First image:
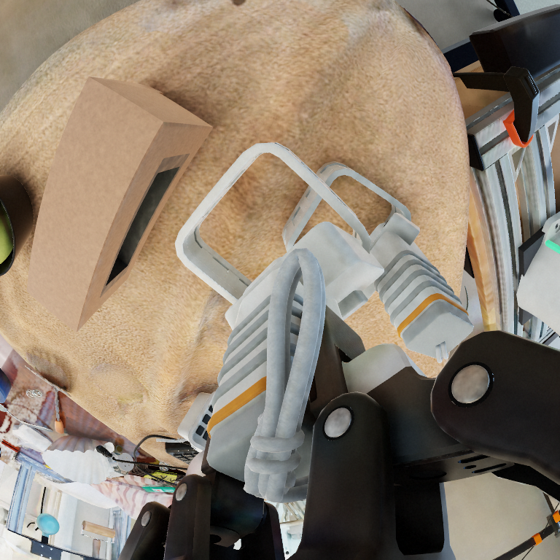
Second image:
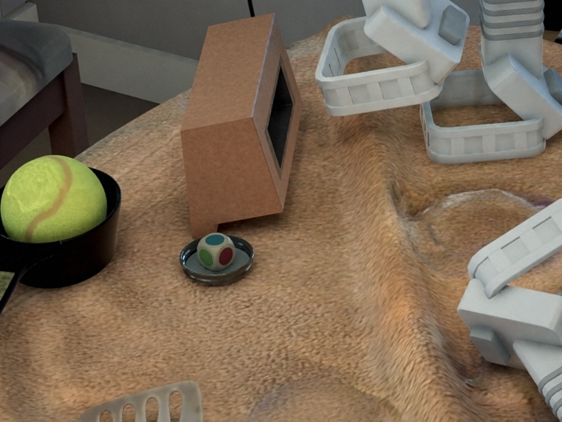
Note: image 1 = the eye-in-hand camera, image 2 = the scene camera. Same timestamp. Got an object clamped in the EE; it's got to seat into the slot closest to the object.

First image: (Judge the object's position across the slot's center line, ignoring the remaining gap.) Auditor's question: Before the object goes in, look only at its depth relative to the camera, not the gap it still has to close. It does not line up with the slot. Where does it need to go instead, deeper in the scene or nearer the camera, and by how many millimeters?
Deeper in the scene, 20.4 mm
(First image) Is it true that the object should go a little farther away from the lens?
Yes
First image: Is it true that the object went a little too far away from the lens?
No
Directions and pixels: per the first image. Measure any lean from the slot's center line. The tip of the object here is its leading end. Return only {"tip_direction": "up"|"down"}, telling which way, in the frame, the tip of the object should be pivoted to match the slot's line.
{"tip_direction": "down"}
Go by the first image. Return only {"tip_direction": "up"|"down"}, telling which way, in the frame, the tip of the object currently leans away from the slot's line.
{"tip_direction": "up"}
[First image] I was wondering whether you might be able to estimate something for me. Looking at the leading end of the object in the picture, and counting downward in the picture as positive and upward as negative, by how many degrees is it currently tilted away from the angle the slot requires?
-5.1°
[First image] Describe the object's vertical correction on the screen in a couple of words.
Move it down
